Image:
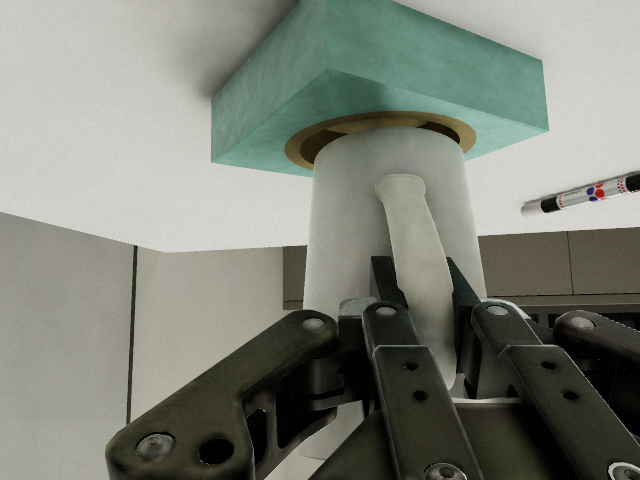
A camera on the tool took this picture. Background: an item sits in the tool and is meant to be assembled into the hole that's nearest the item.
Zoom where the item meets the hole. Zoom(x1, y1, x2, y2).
zoom(270, 10, 590, 330)
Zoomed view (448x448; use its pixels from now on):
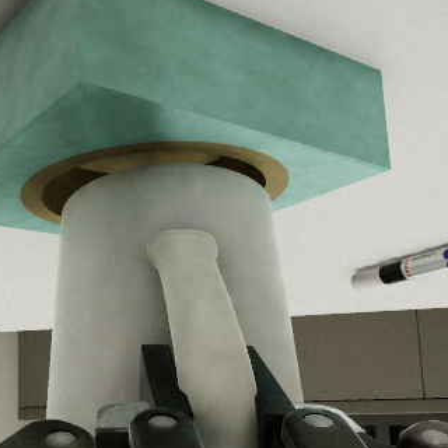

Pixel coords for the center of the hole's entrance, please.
(151, 195)

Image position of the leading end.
(164, 213)

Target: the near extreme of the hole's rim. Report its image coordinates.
(148, 152)

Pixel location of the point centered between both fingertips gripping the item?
(194, 382)

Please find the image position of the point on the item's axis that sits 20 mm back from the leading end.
(166, 268)

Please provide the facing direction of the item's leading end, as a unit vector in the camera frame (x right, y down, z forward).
[0.00, -0.96, 0.29]

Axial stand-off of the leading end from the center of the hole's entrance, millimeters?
8.8 mm

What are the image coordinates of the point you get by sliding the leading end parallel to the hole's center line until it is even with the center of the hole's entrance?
(163, 189)

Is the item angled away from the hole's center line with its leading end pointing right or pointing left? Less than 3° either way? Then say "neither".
neither

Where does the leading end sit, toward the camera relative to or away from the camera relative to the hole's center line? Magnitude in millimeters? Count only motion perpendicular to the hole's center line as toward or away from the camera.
5.7 mm toward

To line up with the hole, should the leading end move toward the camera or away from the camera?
away

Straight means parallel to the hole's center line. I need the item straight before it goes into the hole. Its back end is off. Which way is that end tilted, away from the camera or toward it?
Toward the camera.

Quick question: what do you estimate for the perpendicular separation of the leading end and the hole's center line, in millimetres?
7.0
